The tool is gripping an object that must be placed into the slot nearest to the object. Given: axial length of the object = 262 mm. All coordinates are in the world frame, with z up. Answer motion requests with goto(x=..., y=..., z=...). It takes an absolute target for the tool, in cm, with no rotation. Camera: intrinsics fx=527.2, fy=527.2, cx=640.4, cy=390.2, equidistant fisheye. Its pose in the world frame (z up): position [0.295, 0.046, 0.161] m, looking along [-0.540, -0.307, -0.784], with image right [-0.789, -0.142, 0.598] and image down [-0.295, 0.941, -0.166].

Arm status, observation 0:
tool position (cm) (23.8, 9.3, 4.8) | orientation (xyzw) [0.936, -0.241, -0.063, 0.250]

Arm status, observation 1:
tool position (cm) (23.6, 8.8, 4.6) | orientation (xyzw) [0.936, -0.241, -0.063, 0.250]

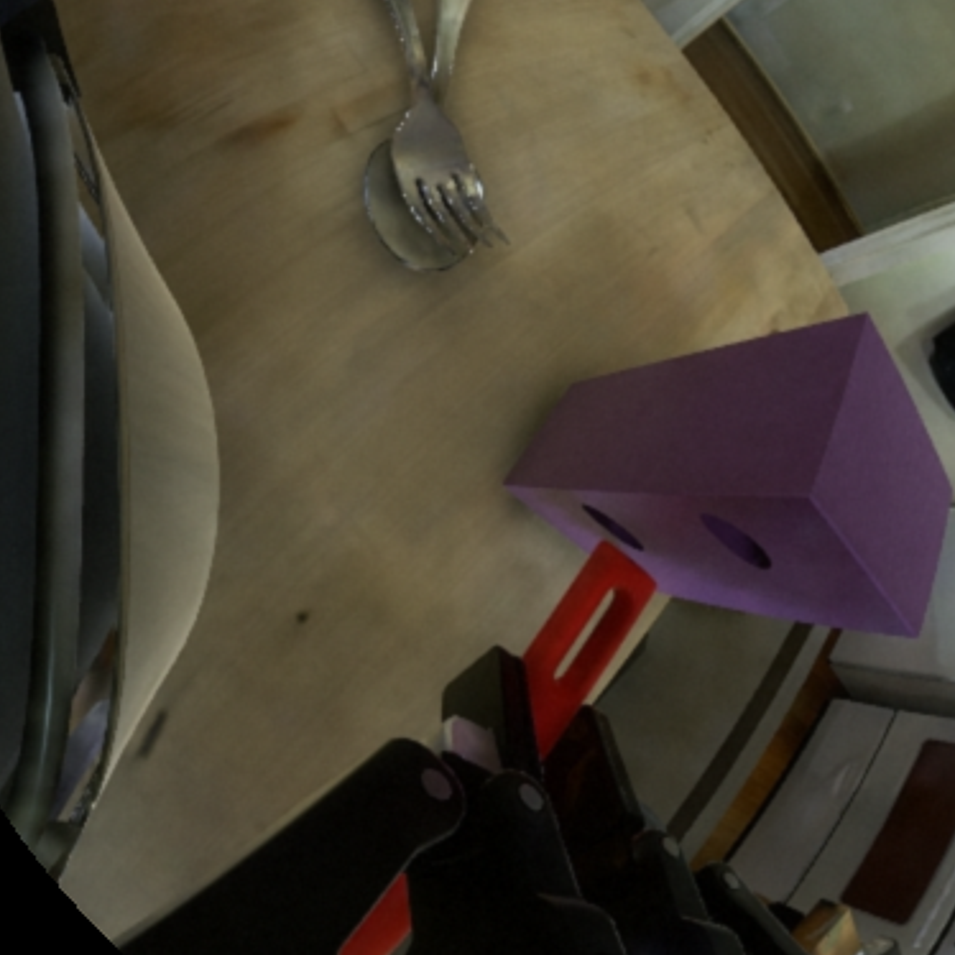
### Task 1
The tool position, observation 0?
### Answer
(23.8, 9.3, 4.8)
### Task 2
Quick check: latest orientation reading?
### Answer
[0.936, -0.241, -0.063, 0.250]
